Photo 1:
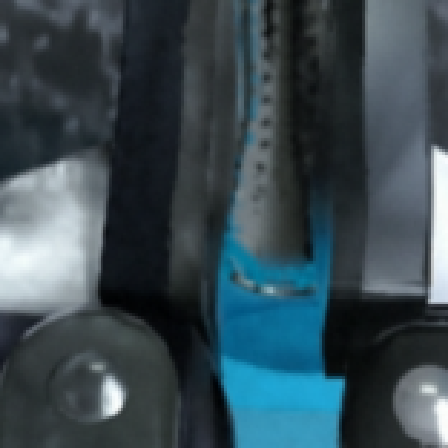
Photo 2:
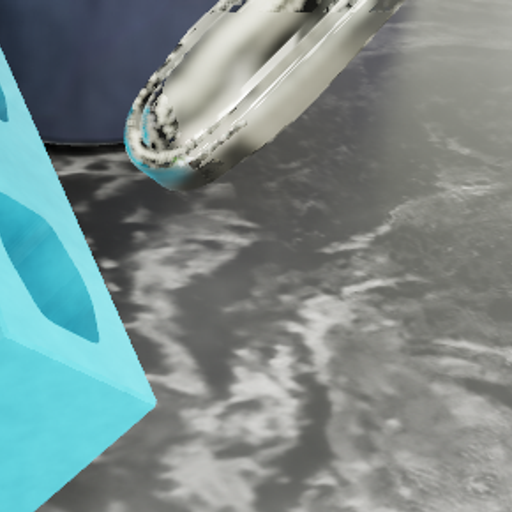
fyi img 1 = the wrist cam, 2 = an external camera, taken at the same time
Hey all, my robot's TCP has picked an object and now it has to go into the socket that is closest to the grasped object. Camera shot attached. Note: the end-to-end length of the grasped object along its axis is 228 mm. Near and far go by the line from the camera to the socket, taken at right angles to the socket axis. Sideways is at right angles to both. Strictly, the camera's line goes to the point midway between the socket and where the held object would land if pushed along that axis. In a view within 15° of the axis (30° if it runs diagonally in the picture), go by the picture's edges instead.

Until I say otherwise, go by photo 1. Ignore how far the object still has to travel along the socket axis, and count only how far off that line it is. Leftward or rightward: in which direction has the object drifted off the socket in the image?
Leftward

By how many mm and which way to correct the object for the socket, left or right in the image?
3 mm right

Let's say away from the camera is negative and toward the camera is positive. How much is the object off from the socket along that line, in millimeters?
-2 mm
